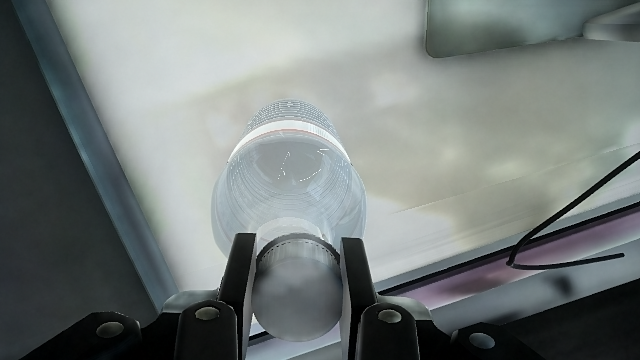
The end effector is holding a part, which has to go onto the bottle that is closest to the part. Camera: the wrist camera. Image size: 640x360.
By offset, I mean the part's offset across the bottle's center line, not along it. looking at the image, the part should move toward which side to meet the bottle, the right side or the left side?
the left side
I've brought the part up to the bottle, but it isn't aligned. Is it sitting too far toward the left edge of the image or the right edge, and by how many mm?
The right edge, 3.0 mm
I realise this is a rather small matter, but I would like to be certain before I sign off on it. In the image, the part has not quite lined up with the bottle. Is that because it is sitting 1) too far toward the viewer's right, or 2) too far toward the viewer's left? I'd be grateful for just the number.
1
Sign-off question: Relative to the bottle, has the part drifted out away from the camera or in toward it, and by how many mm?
Out away from the camera, 2.4 mm
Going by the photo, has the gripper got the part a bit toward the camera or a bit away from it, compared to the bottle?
A bit away from the camera, 2.4 mm.
